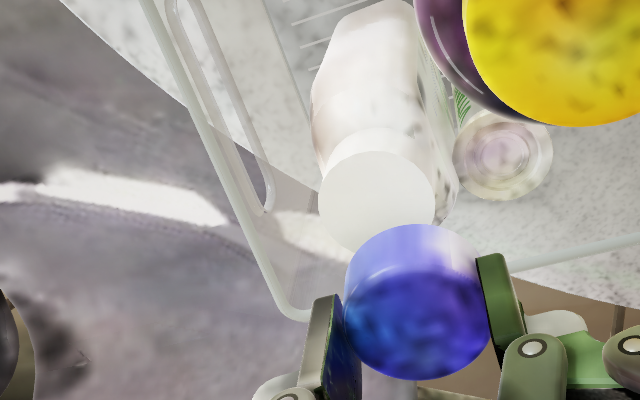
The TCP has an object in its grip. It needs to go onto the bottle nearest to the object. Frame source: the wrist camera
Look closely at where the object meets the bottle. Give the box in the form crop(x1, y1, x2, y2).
crop(290, 80, 610, 400)
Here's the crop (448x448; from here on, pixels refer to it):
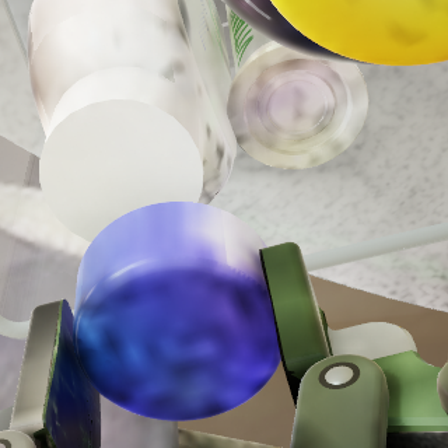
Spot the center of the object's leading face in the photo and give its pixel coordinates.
(175, 285)
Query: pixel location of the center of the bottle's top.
(121, 177)
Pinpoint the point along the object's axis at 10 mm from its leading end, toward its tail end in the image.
(178, 320)
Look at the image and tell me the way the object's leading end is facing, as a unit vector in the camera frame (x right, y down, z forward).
[0.06, -0.55, 0.83]
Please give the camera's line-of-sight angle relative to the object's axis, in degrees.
39.9
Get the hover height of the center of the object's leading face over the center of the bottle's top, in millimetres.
29
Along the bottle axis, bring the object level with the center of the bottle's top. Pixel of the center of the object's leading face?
(174, 208)
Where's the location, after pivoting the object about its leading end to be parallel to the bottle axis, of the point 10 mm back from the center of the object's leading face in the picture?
(176, 316)
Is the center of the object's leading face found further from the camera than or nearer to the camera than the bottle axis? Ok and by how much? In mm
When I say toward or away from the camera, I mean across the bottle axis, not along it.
7 mm further
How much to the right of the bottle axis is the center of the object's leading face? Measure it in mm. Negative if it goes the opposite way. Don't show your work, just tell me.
11
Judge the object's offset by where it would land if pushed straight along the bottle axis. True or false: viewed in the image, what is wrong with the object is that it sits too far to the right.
True
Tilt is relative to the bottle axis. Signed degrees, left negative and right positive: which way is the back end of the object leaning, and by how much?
+2.2°
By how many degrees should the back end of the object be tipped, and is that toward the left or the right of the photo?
2.2°, toward the left.
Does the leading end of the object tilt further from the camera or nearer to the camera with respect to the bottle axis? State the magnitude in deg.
5.5° nearer
